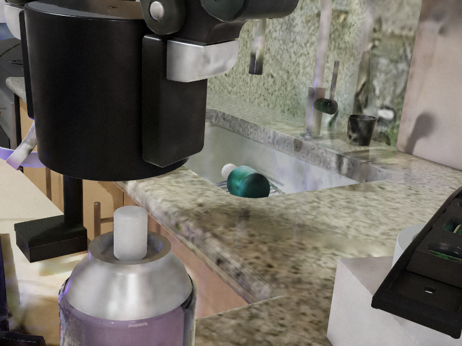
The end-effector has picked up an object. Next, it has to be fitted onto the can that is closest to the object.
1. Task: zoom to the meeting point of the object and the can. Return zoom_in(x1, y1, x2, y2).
zoom_in(0, 10, 230, 240)
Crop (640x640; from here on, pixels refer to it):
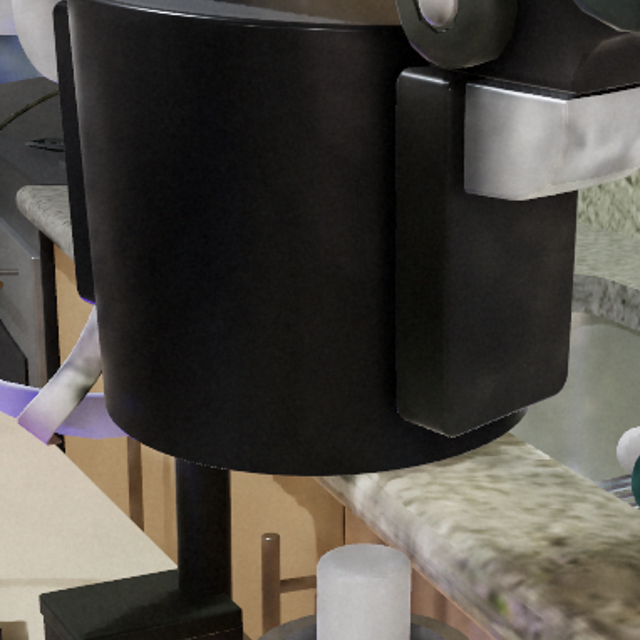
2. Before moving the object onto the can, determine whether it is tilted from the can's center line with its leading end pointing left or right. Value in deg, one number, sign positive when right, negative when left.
1
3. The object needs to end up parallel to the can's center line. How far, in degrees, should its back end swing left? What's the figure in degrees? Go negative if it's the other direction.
-1
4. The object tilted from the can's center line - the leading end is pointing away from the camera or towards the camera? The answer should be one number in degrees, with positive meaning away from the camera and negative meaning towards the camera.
7
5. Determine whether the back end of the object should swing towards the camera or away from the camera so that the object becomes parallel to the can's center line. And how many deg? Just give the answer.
Away, 7°
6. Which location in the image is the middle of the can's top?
(364, 557)
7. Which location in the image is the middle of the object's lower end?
(325, 389)
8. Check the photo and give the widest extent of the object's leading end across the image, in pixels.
427 px
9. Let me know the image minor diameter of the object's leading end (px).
155 px
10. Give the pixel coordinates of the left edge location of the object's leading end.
(107, 389)
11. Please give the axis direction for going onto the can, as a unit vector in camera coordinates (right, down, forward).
[-0.07, 0.95, 0.29]
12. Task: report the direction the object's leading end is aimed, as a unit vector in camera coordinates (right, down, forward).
[-0.08, 0.91, 0.41]
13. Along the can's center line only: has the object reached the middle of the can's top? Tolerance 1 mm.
No
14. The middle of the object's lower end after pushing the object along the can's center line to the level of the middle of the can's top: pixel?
(324, 554)
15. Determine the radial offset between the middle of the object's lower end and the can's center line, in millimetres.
5.1 mm
